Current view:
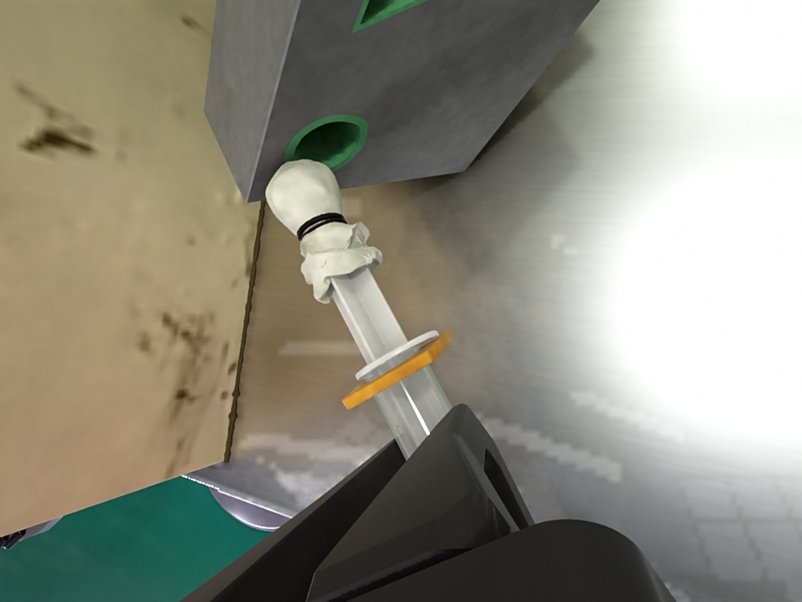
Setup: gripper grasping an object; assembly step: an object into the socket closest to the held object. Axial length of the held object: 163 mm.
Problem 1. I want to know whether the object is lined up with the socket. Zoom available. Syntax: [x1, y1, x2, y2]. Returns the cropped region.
[100, 70, 460, 430]
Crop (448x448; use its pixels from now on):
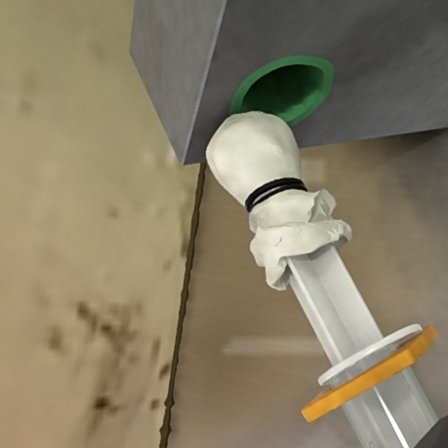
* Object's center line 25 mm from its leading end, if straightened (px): [285, 217]
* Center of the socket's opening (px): [283, 96]
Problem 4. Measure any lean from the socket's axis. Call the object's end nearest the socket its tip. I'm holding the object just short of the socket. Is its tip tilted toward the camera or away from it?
Toward the camera.
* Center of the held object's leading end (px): [239, 124]
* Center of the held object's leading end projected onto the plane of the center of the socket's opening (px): [236, 119]
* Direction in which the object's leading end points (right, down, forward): [-0.47, -0.86, 0.19]
